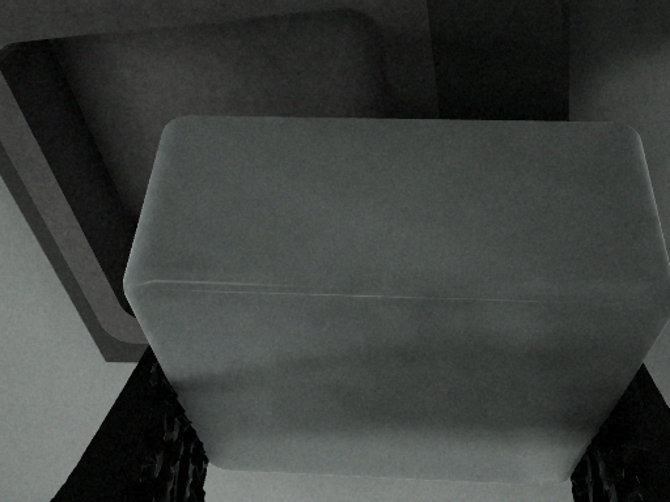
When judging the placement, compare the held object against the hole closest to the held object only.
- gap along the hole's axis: 9.9 mm
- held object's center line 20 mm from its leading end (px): (389, 377)
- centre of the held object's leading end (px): (392, 257)

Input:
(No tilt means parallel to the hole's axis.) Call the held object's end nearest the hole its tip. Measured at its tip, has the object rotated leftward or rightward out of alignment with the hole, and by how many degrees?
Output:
Leftward, 10°

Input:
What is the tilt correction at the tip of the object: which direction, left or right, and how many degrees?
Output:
Right, 10°
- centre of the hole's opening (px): (225, 195)

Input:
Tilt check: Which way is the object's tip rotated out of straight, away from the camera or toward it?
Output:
The tip is rotated 11° toward the camera.

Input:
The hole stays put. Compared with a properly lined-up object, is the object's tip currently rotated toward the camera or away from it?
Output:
The tip is rotated 11° toward the camera.

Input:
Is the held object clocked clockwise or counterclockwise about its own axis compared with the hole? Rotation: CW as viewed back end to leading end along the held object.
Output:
clockwise
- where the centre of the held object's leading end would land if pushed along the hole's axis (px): (399, 217)
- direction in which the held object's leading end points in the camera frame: [0.06, -0.82, 0.57]
